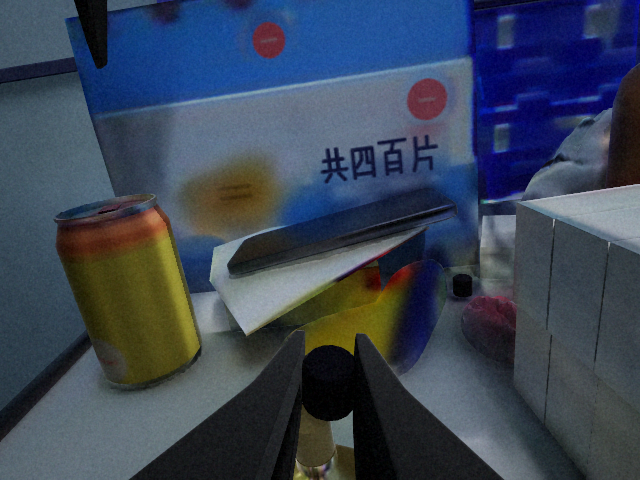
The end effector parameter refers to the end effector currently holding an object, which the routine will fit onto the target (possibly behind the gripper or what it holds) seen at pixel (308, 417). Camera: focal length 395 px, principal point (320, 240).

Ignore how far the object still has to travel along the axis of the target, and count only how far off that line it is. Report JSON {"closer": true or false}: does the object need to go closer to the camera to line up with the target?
{"closer": true}
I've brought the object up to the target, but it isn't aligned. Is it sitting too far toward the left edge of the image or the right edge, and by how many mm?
The right edge, 6 mm
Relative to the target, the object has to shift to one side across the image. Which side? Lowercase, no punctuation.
left
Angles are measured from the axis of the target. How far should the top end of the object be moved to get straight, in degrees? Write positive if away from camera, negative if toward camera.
+9°
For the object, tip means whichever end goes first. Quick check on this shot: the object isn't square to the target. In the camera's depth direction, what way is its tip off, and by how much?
Away from the camera, 9°
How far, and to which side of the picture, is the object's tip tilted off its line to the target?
8° to the left
